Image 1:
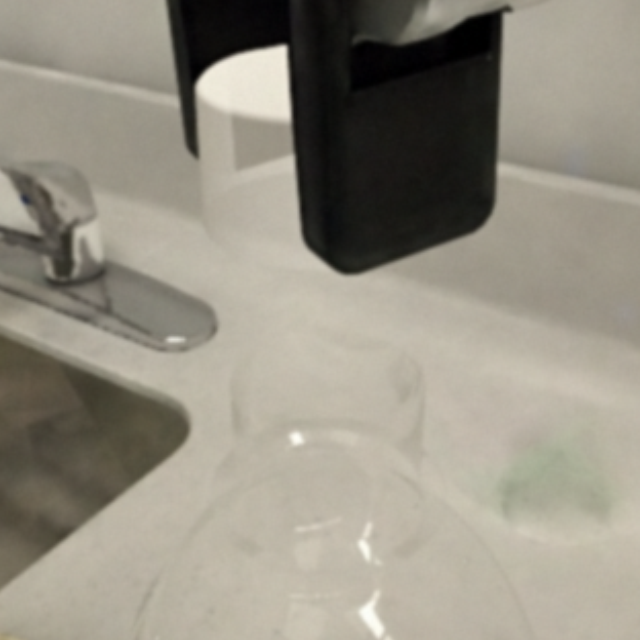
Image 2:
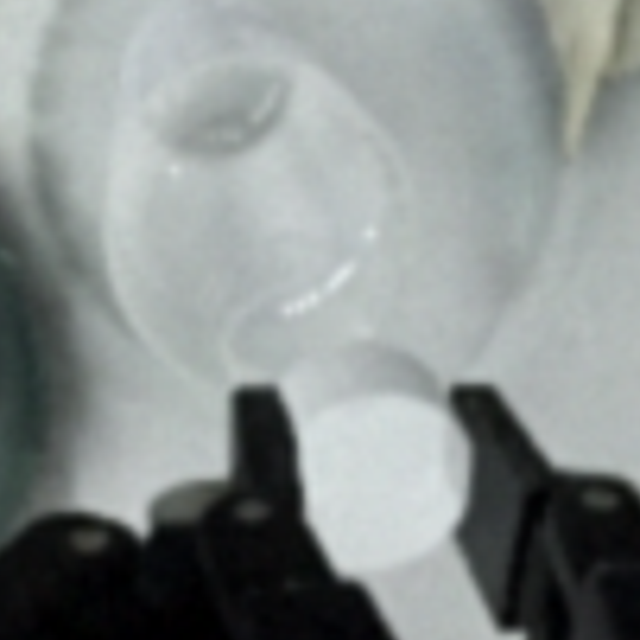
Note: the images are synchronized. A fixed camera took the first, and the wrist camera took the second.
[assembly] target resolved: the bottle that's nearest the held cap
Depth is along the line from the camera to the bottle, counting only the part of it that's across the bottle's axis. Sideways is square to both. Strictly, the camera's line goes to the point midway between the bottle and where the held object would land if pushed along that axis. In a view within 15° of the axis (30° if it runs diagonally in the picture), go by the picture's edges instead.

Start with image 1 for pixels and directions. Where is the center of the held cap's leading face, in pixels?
[319, 215]
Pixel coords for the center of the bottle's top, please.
[327, 483]
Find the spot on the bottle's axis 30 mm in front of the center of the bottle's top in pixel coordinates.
[326, 298]
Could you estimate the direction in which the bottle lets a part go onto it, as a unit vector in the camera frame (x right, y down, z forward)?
[0.06, 0.84, 0.53]
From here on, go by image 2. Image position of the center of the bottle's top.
[290, 320]
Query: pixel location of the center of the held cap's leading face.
[356, 428]
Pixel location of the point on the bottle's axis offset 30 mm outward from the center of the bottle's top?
[312, 391]
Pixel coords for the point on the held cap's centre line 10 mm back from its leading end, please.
[367, 461]
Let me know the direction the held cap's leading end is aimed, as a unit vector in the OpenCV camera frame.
[-0.01, -0.35, 0.94]
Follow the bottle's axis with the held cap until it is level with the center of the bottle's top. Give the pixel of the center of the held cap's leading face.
[320, 332]
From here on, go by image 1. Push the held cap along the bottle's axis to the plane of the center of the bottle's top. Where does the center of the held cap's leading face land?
[322, 455]
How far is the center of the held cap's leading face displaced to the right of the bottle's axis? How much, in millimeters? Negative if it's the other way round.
-1
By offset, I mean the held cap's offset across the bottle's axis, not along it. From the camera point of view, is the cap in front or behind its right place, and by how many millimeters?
Behind, 6 mm
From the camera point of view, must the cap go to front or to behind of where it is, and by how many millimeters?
To front, 6 mm
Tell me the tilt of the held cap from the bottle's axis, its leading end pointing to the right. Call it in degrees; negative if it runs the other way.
-1
